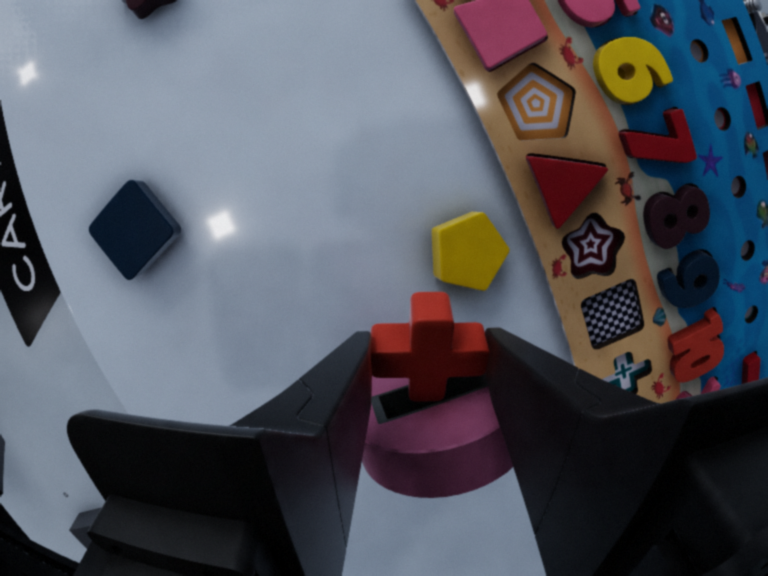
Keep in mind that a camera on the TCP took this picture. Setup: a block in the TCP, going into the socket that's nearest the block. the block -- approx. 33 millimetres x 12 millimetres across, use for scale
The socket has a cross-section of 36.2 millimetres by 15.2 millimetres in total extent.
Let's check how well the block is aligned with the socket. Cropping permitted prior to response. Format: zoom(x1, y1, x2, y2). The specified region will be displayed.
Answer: zoom(280, 280, 530, 530)
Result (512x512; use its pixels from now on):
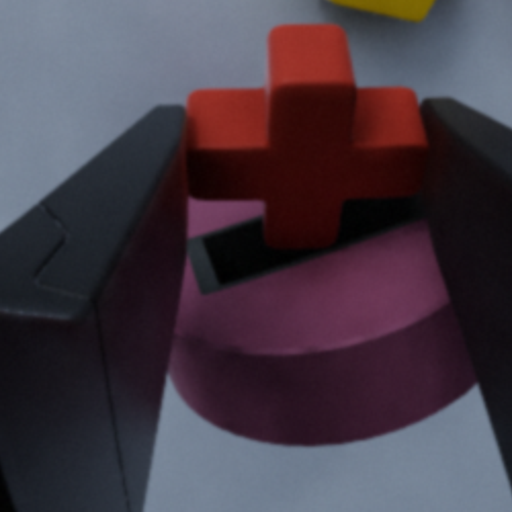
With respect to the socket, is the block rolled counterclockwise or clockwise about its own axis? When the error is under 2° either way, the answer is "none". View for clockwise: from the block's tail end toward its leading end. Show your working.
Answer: Across its leading end, its midline runs from (264, 220) to (331, 218)
Matched to the socket, that would run from (265, 226) to (329, 212)
So it's rolled about 15° clockwise
Answer: clockwise
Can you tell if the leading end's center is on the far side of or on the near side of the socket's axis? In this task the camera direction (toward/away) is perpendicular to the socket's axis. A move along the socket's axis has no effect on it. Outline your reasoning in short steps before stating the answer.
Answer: Leading end at (297, 219), socket at (318, 224)
Gap along the axis ≈ 3.8 mm
Pushed straight in, it lands at (302, 240)
Its miss has a component of 11.2 px to the near side
Scale that way ≈ 3.3 px/mm
Offset = 11.2 / 3.3 = 3.4 mm
Answer: near side
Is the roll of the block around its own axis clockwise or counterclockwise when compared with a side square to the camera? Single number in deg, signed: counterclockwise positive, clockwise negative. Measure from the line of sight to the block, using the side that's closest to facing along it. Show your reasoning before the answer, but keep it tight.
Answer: Across its leading end, its midline runs from (264, 220) to (331, 218)
Square to the camera, that would run from (264, 216) to (331, 222)
So it's rolled about 7° counterclockwise
Answer: 7
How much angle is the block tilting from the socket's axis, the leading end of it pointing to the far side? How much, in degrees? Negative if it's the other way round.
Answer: 21
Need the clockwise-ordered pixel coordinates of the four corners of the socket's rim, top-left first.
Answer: (201, 238), (403, 169), (441, 206), (219, 285)
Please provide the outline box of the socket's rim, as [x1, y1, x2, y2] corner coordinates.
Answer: [201, 169, 441, 285]
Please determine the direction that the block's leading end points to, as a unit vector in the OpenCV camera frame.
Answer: [0.02, 0.81, 0.59]
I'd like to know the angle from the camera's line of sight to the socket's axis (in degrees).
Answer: 59
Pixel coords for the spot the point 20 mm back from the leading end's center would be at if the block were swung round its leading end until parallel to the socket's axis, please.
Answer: (268, 102)
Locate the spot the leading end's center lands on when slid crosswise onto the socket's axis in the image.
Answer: (314, 204)
